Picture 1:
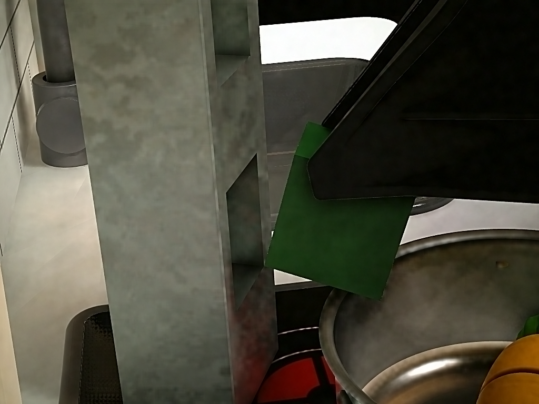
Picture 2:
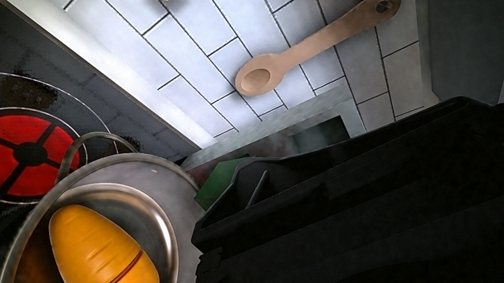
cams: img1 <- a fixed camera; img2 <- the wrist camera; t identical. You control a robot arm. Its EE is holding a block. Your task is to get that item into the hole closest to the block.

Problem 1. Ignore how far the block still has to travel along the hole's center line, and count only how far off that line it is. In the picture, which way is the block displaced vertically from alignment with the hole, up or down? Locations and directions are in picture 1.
Up

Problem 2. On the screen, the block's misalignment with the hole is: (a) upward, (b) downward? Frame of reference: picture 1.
(a) upward

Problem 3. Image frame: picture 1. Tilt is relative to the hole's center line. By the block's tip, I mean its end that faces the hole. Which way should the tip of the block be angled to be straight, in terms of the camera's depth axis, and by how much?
Away from the camera, 13°

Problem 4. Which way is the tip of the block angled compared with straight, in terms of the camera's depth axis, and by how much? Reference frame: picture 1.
Toward the camera, 13°

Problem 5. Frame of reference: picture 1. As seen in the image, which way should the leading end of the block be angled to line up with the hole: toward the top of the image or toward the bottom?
bottom

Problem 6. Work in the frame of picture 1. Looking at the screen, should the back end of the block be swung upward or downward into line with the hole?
upward

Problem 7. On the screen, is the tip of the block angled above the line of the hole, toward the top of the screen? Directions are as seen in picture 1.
Yes

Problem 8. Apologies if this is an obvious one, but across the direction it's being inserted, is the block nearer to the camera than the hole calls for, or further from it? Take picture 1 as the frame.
nearer

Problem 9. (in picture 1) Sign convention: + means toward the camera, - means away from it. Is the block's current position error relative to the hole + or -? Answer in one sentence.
The error is +.
